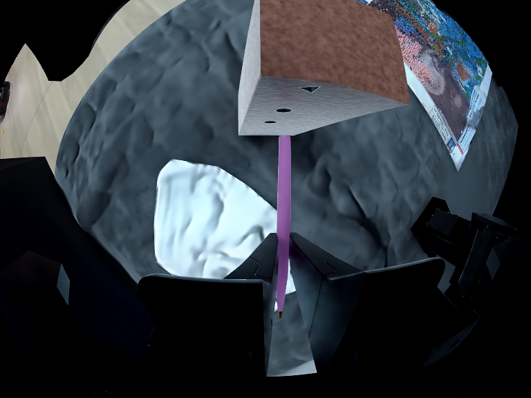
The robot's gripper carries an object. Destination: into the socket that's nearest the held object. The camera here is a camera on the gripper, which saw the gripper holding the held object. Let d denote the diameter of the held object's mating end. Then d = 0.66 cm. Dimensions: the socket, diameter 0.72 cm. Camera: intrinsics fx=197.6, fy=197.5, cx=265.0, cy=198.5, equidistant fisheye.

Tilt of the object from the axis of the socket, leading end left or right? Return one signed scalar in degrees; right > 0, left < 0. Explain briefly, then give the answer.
Leading end at (284, 135)
50 mm back along its center line: (283, 233)
If it were straight, that would be at (284, 237)
The difference has a component of 1.1 px left
At about 1.93 px/mm, that's 1.1 / 1.93 = 0.6 mm
Its back end leans asin(0.6 / 50) = 1° that way, so its leading end points right
Final answer: 1
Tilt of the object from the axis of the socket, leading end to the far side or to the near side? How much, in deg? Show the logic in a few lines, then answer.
Leading end at (284, 135)
50 mm back along its center line: (283, 233)
If it were straight, that would be at (284, 237)
The difference has a component of 3.9 px to the far side
At about 0.74 px/mm, that's 3.9 / 0.74 = 5.3 mm
Its back end leans asin(5.3 / 50) = 6° that way, so its leading end points to the near side
Final answer: 6 deg to the near side
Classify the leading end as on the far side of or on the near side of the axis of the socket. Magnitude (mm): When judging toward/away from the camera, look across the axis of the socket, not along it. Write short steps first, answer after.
Leading end at (284, 135), socket at (283, 110)
Gap along the axis ≈ 11.3 mm
Pushed straight in, it lands at (284, 112)
Its miss has a component of 1.6 px to the far side
Scale that way ≈ 0.49 px/mm
Offset = 1.6 / 0.49 = 3.3 mm
Final answer: 3.3 mm to the far side
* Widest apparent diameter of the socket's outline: 16 px
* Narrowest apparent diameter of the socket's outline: 4 px
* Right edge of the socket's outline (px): (291, 110)
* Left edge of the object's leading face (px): (278, 135)
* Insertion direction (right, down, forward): [-0.01, -0.98, -0.21]
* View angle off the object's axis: 90 deg
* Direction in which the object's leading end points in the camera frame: [-0.01, -0.95, -0.31]
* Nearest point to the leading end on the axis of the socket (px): (284, 134)
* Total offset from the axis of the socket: 3.3 mm
